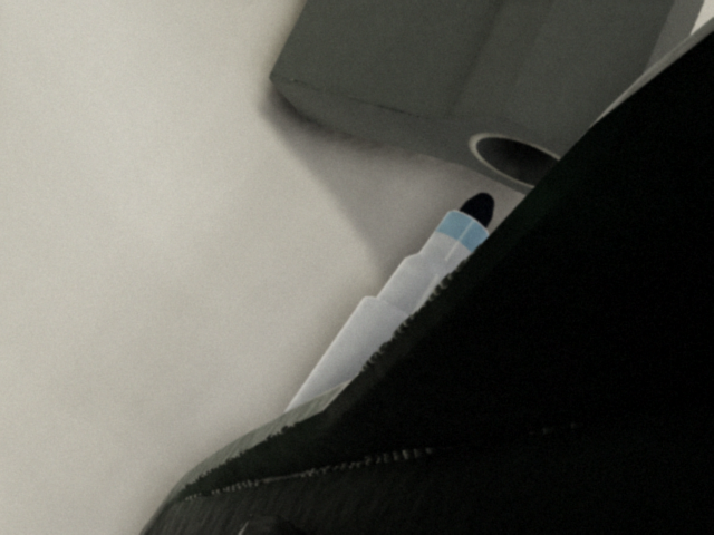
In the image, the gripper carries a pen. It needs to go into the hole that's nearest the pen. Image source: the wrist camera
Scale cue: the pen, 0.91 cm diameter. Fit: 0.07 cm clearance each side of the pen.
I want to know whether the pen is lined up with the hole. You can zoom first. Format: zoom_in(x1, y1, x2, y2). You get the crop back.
zoom_in(360, 90, 640, 370)
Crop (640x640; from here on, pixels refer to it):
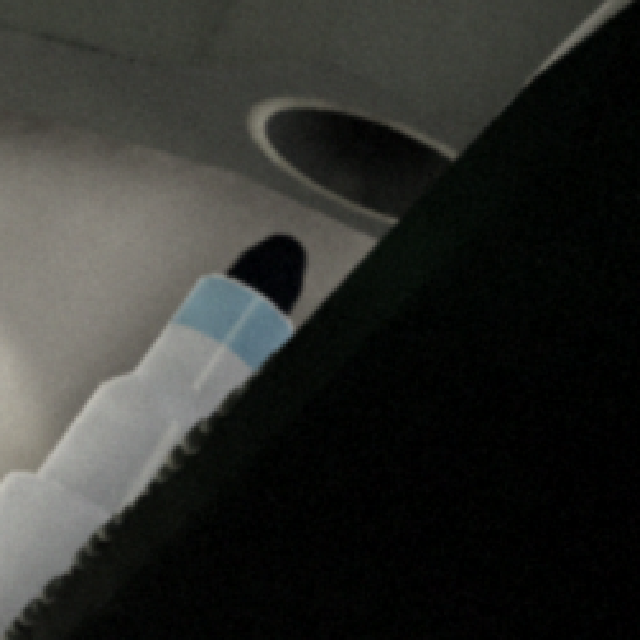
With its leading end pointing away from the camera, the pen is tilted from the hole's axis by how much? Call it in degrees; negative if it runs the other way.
+5
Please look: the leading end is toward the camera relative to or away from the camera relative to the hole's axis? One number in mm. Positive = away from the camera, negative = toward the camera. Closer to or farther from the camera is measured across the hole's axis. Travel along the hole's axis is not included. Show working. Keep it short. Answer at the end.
Leading end at (293, 241), hole at (376, 170)
Gap along the axis ≈ 3.6 mm
Pushed straight in, it lands at (324, 172)
Its miss has a component of 22.4 px away from the camera
Scale that way ≈ 7.61 px/mm
Offset = 22.4 / 7.61 = 2.9 mm
Answer: +2.9
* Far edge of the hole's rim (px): (359, 205)
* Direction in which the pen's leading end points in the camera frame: [0.56, -0.80, 0.21]
